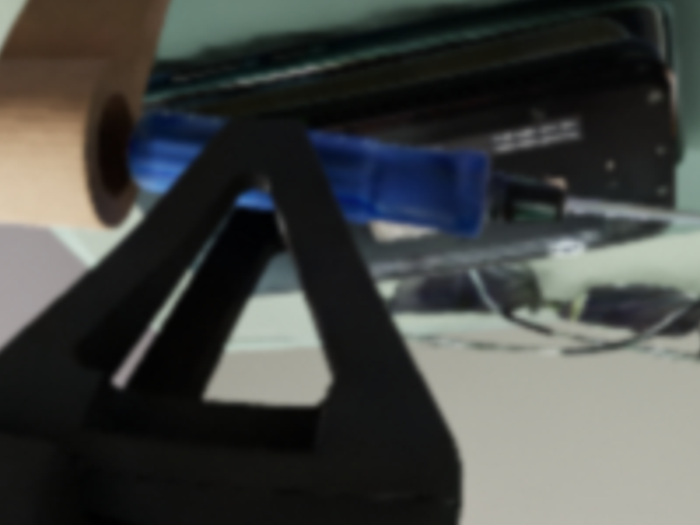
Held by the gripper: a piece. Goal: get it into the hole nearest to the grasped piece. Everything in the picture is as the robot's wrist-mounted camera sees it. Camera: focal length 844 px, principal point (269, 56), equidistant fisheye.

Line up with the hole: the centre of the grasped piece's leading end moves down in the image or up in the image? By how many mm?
up, 0.2 mm
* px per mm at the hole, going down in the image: 5.1
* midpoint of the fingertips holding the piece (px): (278, 152)
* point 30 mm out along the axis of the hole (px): (266, 149)
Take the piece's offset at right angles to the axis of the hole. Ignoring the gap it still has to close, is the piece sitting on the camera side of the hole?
No
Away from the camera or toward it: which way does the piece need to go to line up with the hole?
toward
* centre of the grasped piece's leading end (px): (137, 146)
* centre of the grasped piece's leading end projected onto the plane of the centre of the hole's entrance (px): (125, 146)
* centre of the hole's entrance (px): (117, 145)
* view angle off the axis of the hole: 69 degrees
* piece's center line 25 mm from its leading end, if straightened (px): (259, 150)
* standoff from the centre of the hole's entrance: 2.7 mm
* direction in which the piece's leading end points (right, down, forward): [-0.95, -0.10, 0.28]
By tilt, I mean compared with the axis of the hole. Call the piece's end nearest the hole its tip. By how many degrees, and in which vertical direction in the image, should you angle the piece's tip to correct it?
6° down
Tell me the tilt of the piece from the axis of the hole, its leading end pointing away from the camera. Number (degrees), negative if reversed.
5
